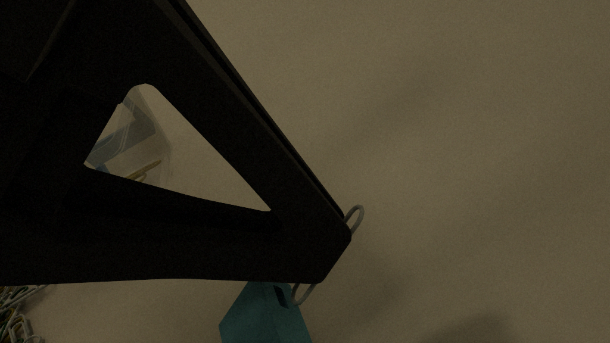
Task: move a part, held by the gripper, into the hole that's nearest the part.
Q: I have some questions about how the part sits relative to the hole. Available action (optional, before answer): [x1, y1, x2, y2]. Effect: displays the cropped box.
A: [250, 190, 400, 340]
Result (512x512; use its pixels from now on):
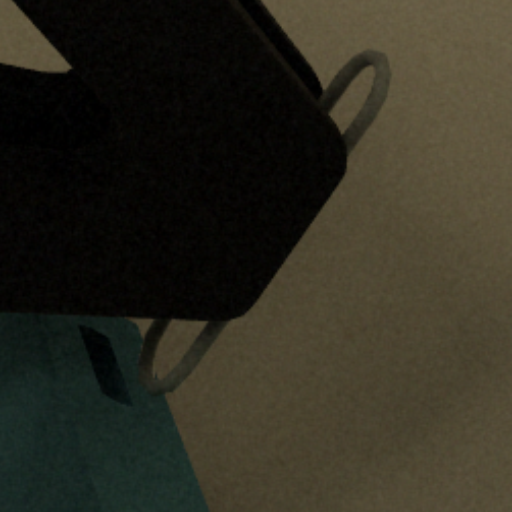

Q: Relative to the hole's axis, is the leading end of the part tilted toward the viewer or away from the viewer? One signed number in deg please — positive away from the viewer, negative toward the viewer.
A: 0

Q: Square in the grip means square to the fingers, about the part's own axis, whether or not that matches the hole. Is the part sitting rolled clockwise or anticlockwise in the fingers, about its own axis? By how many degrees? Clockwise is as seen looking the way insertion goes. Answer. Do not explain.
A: Anticlockwise, 5°

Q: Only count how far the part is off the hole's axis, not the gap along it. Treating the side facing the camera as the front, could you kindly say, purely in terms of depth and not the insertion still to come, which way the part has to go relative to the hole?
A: Toward the back

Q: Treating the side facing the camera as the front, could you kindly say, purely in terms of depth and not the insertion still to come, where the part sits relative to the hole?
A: In front of it

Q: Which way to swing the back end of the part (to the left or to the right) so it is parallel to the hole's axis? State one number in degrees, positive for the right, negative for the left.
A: -1
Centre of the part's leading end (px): [142, 387]
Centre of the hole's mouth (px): [105, 364]
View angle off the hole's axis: 69°
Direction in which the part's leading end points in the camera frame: [-0.55, 0.80, 0.22]
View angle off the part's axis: 69°
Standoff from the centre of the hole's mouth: 0.0008 m
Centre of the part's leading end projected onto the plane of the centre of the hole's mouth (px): [135, 396]
